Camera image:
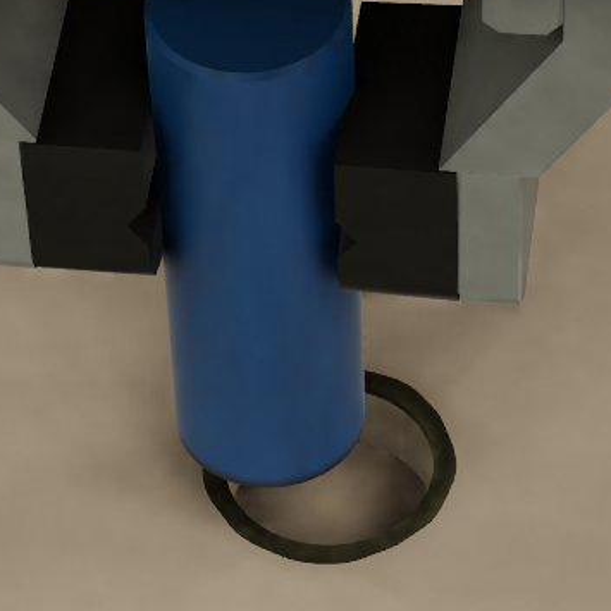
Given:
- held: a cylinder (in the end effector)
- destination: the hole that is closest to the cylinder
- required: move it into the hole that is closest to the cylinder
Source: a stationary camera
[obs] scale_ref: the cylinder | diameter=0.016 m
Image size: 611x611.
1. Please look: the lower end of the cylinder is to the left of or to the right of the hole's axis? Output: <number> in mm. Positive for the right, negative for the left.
-4.8
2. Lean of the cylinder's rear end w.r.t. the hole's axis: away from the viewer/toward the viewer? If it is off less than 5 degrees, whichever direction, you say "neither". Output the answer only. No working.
neither
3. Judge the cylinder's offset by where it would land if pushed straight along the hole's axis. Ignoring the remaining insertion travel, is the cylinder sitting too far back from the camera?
No.
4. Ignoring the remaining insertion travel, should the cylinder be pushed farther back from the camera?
Yes.
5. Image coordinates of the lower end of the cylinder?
[270, 418]
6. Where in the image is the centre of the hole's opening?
[329, 462]
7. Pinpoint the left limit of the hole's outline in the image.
[224, 467]
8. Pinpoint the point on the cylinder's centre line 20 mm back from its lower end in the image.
[261, 258]
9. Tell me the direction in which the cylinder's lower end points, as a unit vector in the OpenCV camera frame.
[0.06, 0.68, 0.73]
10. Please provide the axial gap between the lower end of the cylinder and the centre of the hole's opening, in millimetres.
7.9
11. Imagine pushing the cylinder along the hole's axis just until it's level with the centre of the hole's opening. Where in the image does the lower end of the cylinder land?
[273, 477]
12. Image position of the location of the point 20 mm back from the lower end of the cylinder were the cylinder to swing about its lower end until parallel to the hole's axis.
[261, 260]
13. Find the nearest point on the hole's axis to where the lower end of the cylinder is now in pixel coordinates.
[326, 403]
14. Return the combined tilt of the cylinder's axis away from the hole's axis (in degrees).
1
